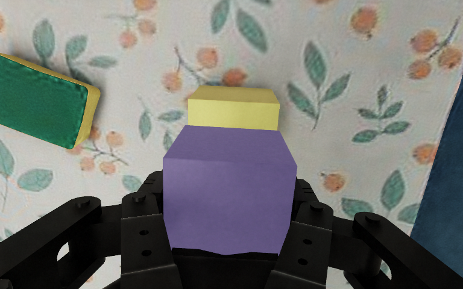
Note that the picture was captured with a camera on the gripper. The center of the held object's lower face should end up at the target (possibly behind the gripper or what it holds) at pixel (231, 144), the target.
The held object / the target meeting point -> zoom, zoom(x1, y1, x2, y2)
zoom(80, 20, 330, 270)
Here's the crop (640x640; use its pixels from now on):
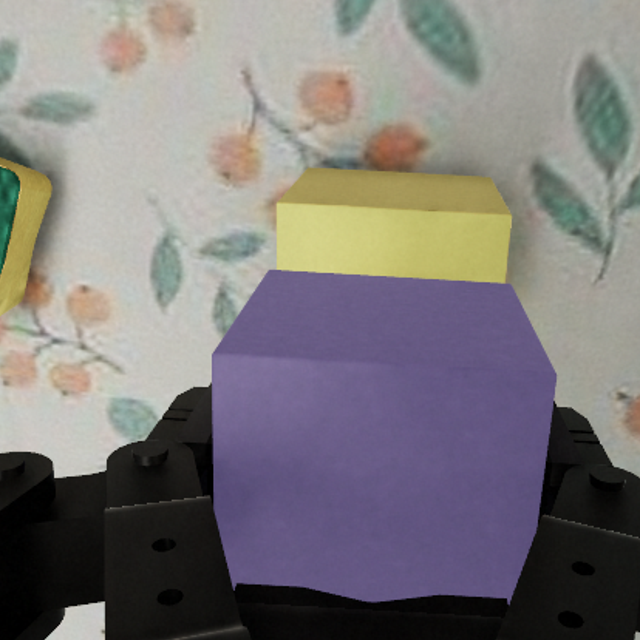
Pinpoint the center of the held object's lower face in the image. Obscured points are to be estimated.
[383, 388]
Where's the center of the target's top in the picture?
[388, 319]
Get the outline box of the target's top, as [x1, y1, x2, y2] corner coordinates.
[275, 201, 513, 426]
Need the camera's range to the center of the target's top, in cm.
24.1 cm
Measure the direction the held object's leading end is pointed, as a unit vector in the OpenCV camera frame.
[0.02, -0.31, 0.95]
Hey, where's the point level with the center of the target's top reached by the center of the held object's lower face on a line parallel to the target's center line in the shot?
[393, 286]
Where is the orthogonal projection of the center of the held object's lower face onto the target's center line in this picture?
[376, 433]
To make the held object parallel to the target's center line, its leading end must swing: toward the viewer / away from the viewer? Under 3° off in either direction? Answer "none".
none
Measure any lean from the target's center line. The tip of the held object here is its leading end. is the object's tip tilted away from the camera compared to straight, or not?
yes
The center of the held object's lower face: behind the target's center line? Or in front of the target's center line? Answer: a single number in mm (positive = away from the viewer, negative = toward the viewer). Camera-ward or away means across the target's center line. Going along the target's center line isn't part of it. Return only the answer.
-10.8
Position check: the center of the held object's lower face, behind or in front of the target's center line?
in front
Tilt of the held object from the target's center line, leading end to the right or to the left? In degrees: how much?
1° left
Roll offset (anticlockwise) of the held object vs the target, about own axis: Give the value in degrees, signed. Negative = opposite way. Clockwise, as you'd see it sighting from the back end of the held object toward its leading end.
0
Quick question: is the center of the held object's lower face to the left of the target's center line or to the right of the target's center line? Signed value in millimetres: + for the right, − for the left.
0.5
